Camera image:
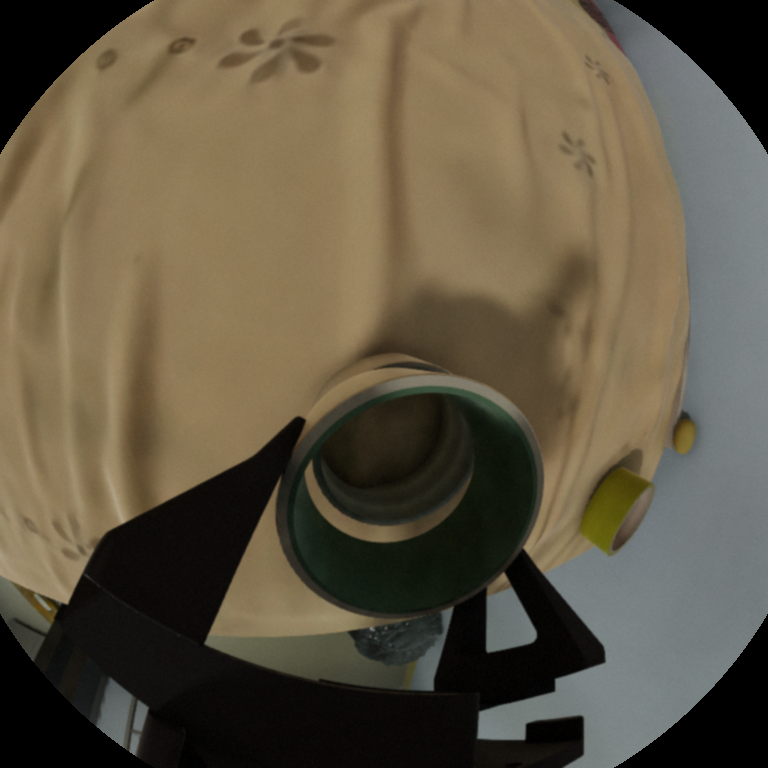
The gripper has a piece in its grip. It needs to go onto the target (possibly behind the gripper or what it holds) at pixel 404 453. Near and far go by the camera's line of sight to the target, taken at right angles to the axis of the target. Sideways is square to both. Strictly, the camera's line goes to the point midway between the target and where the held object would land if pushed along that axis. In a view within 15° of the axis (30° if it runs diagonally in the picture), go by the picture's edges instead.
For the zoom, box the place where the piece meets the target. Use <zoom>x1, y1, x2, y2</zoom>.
<zoom>150, 250, 530, 630</zoom>
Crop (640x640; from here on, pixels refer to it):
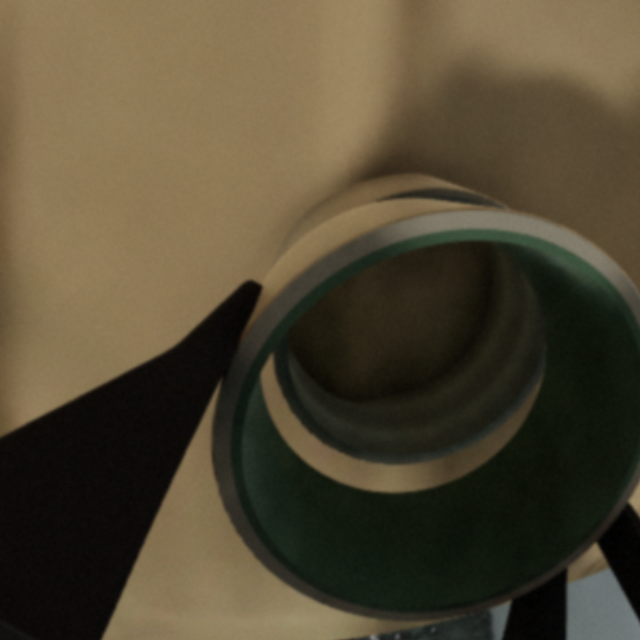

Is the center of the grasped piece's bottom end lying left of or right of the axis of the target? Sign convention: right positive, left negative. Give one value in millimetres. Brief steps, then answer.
Leading end at (411, 368), target at (428, 341)
Gap along the axis ≈ 8.6 mm
Pushed straight on, it lands at (401, 354)
Its miss has a component of 29.2 px left
Scale that way ≈ 3.68 px/mm
Offset = 29.2 / 3.68 = 7.9 mm
So: -7.9

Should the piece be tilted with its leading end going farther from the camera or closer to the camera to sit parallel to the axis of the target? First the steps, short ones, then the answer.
If it were straight, the piece would be seen about 33° from end-on
It's seen about 24° from end-on
Its back end leans 33 - 24 = 9° closer to the camera, so its leading end points farther from the camera
So: Closer

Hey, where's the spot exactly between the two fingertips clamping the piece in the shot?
(425, 392)

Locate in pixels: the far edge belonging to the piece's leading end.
(492, 474)

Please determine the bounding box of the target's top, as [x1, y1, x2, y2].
[273, 186, 561, 466]

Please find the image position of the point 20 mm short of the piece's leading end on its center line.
(429, 399)

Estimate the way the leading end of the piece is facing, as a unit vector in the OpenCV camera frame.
[-0.17, -0.08, 0.98]

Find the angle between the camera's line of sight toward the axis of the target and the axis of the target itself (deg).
31

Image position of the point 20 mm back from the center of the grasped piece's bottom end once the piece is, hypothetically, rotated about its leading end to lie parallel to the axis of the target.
(437, 408)
